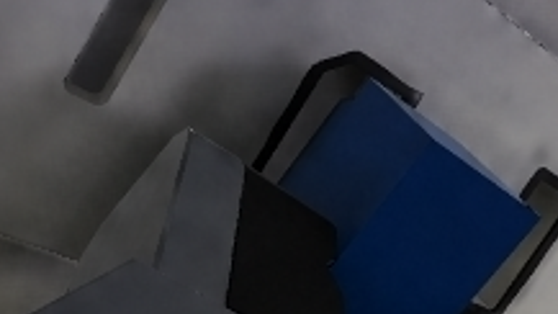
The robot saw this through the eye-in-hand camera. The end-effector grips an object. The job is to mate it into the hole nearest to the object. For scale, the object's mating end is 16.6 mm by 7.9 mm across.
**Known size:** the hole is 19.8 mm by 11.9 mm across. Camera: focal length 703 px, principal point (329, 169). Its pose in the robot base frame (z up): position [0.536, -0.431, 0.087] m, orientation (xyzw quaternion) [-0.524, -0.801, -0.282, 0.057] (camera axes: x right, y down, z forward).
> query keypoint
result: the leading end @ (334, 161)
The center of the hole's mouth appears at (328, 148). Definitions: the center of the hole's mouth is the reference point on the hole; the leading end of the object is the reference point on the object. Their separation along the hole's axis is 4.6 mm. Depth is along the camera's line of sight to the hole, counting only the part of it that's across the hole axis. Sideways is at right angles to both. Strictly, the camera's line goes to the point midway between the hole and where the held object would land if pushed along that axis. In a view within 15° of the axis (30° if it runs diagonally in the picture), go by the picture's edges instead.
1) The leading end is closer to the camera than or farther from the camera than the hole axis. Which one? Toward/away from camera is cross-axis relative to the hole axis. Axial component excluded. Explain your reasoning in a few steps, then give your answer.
Leading end at (334, 161), hole at (328, 148)
Gap along the axis ≈ 4.6 mm
Pushed straight in, it lands at (318, 147)
Its miss has a component of 7.5 px closer to the camera
Scale that way ≈ 7.14 px/mm
Offset = 7.5 / 7.14 = 1.1 mm
Answer: Closer
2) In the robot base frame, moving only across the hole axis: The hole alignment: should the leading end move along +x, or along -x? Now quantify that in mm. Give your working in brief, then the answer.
Move down in the image ≈ -0.7 mm, along [0.94, -0.34, 0.00]
Move farther from the camera ≈ 1.1 mm, along [0.34, 0.94, 0.00]
x: -0.7 × 0.94 + 1.1 × 0.34 = -0.3 mm
Answer: 0.3 mm -x
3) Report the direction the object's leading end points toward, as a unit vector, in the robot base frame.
[-0.05, 0.20, -0.98]
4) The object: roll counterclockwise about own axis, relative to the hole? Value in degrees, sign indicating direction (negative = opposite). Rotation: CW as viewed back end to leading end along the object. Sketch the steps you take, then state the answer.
Across its leading end, its midline runs from (290, 218) to (378, 103)
Matched to the hole, that would run from (293, 220) to (375, 101)
So it's rolled about 3° clockwise
Answer: -3
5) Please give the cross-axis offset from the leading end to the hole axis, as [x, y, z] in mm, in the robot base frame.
[-0.3, 1.2, 0.0]
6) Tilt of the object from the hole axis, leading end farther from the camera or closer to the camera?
Farther
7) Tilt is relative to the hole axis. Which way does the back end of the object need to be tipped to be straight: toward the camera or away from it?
The back end needs to be tipped away from the camera.
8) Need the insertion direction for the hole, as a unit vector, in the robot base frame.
[0.00, 0.00, -1.00]
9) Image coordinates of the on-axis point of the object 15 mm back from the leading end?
(367, 219)
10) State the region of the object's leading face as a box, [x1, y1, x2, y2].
[274, 95, 399, 234]
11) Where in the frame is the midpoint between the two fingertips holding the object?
(325, 279)
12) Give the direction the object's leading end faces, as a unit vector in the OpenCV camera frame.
[-0.20, -0.37, 0.91]
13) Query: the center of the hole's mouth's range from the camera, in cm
8.4 cm
